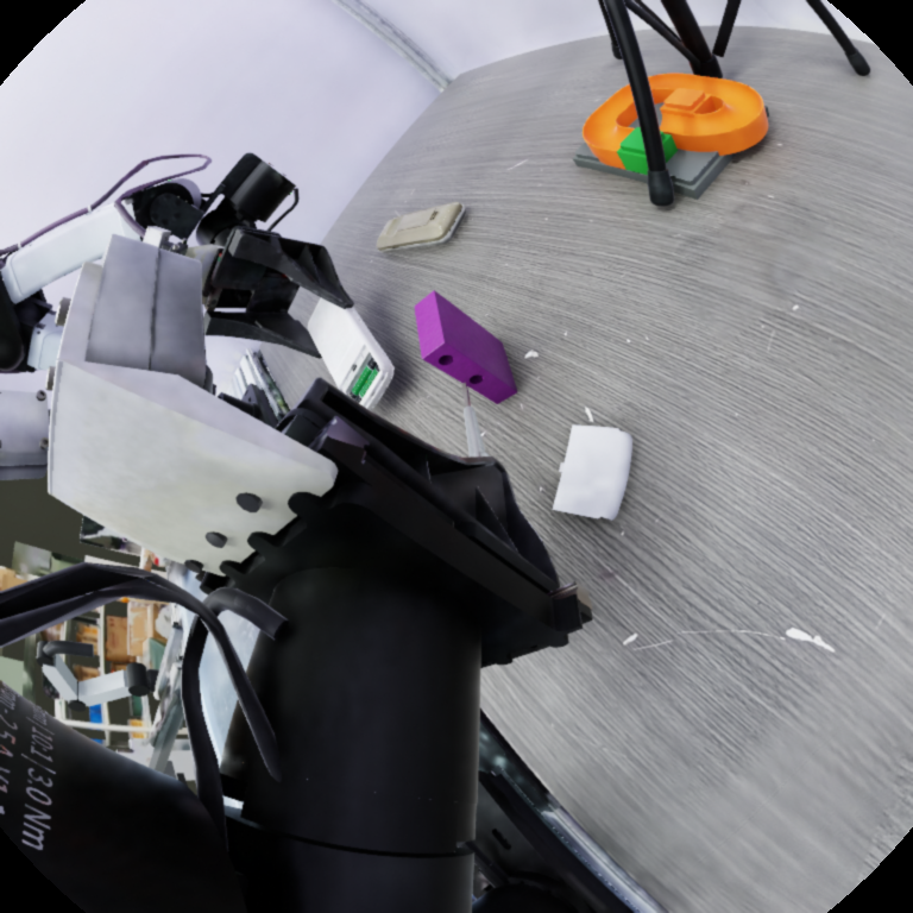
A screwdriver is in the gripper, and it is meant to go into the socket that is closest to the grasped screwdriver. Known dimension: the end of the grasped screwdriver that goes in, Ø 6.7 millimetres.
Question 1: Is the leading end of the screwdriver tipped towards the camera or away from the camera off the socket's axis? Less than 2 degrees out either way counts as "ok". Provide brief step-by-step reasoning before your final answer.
If it were straight, the screwdriver would be seen about 53° from end-on
It's seen about 40° from end-on
Its back end leans 53 - 40 = 13° towards the camera, so its leading end points away from the camera
=> away
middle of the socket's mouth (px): (476, 379)
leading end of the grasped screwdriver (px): (463, 383)
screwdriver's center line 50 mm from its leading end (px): (475, 444)
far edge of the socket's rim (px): (477, 383)
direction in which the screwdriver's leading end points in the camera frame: [-0.11, -0.76, 0.64]
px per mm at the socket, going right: 1.7
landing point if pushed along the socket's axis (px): (463, 382)
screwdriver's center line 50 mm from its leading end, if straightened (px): (479, 455)
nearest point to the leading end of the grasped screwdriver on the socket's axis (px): (476, 380)
